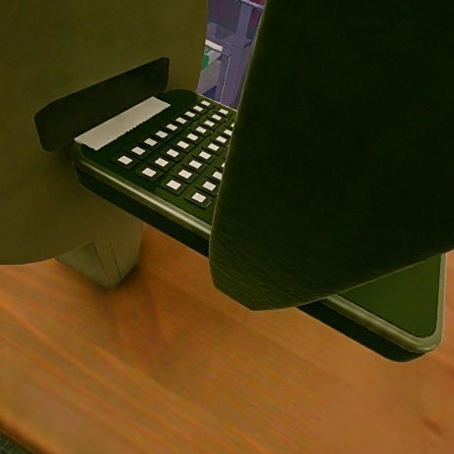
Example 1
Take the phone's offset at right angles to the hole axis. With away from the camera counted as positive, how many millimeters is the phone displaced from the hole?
2.0 mm
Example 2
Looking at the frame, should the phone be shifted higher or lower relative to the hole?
Higher
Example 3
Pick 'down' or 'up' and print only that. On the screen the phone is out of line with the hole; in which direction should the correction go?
up
